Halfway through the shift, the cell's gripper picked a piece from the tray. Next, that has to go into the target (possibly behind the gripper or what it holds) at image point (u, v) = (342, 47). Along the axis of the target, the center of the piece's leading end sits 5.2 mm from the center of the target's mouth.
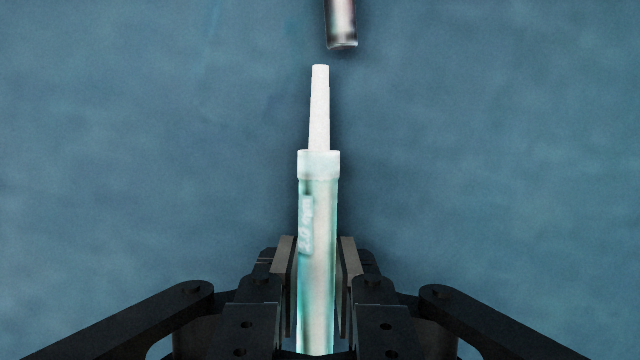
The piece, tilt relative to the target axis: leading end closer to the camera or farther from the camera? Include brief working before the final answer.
If it were straight, the piece would be seen about 85° from end-on
It's seen about 82° from end-on
Its back end leans 85 - 82 = 3° closer to the camera, so its leading end points farther from the camera
=> farther

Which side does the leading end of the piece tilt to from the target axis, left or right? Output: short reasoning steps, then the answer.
Leading end at (320, 65)
50 mm back along its center line: (317, 201)
If it were straight, that would be at (331, 198)
The difference has a component of 13.8 px left
At about 2.6 px/mm, that's 13.8 / 2.6 = 5.3 mm
Its back end leans asin(5.3 / 50) = 6° that way, so its leading end points right
=> right
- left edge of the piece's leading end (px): (312, 65)
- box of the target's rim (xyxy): [329, 45, 355, 49]
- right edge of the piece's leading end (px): (329, 65)
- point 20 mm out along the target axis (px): (346, 105)
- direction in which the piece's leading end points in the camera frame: [0.02, -0.99, -0.14]
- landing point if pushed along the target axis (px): (319, 50)
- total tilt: 7°
